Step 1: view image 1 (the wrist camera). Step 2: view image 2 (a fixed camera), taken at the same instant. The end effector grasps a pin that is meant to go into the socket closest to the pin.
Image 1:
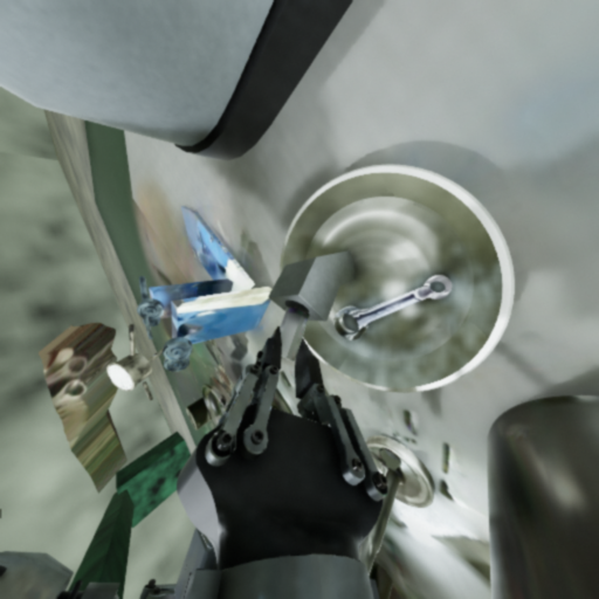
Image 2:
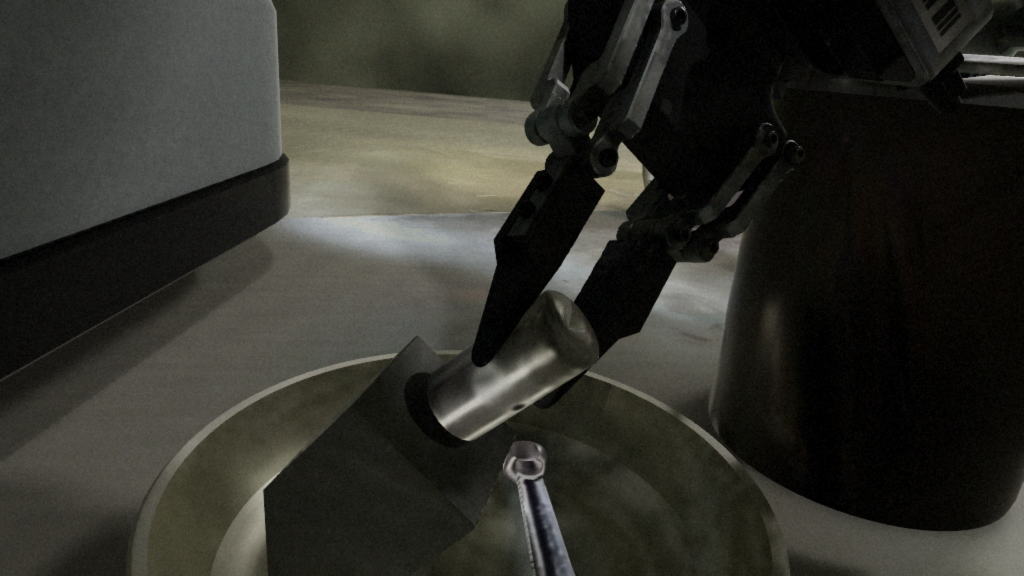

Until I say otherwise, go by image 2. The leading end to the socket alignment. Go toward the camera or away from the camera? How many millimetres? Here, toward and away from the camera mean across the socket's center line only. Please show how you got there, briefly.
Image 2: leading end at (454, 405), socket at (439, 408)
Image 1: leading end at (298, 311), socket at (296, 307)
Let g be the gap along the axis, d the offset away from image 2's camera, and s the offset downward in image 2
s ≈ 2.0 mm
In image 2 it looks 3.9 mm out along the axis: 0.8 g + 0.59 d = 3.9
In image 1 it looks 2.6 mm out along the axis: 0.92 g - 0.26 d + 0.28 s = 2.6
Solving: g = 3.0 mm, d = 2.6 mm
Final answer: Toward, 2.6 mm
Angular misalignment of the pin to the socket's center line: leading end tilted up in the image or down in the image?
Up
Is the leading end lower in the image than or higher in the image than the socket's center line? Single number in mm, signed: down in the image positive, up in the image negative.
+2.0
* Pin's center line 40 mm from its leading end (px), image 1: (284, 350)
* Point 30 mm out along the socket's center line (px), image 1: (284, 334)
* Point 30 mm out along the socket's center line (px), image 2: (506, 351)
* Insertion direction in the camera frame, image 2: [-0.67, 0.62, 0.42]
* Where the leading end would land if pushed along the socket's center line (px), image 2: (448, 410)
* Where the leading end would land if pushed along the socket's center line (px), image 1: (299, 308)
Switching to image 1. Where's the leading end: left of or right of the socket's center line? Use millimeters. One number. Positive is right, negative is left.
+3.3
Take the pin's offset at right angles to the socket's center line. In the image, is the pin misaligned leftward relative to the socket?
No
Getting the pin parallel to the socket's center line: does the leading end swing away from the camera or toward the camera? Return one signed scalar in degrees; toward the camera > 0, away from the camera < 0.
-4
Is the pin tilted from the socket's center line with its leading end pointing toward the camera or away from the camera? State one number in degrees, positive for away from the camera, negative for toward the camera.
-4
